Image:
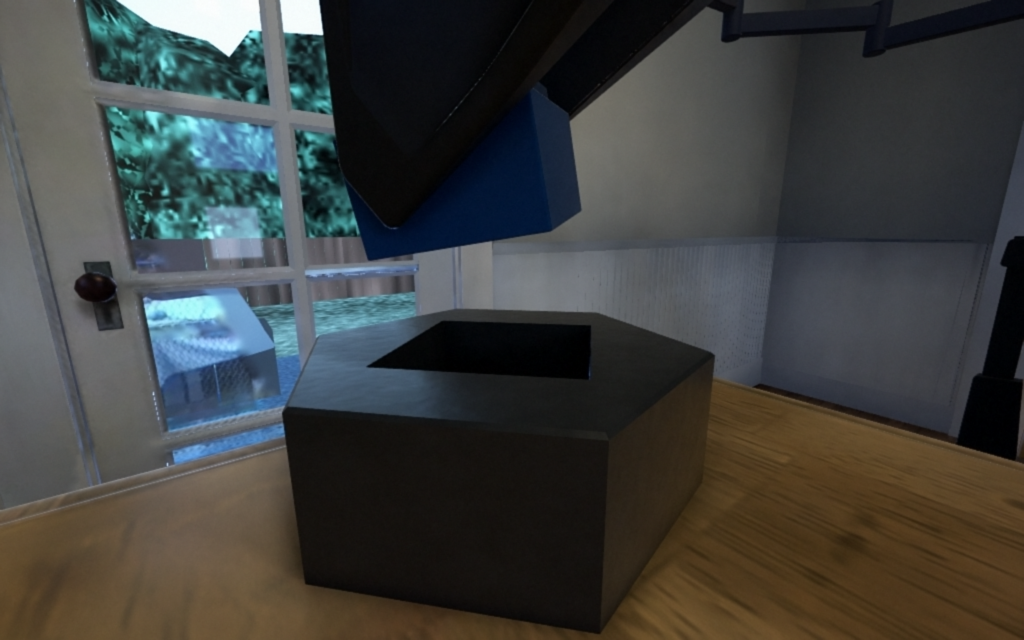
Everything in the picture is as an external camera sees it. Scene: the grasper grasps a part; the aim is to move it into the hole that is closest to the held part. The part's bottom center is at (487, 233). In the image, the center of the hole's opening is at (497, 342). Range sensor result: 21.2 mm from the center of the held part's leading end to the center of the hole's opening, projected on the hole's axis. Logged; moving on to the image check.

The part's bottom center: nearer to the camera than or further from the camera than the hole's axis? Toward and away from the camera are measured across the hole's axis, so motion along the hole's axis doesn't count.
further

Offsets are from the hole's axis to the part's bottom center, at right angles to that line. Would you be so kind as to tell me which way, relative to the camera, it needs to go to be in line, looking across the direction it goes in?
Toward the camera

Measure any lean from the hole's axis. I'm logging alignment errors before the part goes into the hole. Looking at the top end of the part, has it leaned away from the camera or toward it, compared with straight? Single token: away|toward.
toward

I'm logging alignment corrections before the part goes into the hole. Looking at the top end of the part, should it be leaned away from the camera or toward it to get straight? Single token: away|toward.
away

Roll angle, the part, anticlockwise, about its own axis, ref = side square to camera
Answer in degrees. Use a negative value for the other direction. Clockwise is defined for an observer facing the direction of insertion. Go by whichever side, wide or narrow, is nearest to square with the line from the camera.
-21

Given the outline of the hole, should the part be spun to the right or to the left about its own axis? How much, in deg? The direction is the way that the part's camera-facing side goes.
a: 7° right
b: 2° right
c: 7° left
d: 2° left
a
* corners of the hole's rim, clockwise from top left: (365, 367), (442, 320), (591, 325), (591, 380)
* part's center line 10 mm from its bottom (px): (476, 179)
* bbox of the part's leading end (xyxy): [367, 211, 582, 261]
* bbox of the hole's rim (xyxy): [365, 320, 591, 380]
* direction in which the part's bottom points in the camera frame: [0.19, 0.94, 0.29]
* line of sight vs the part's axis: 86°
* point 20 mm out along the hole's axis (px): (496, 239)
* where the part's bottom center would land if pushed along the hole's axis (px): (489, 340)
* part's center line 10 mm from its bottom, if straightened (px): (486, 178)
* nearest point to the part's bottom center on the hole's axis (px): (496, 233)
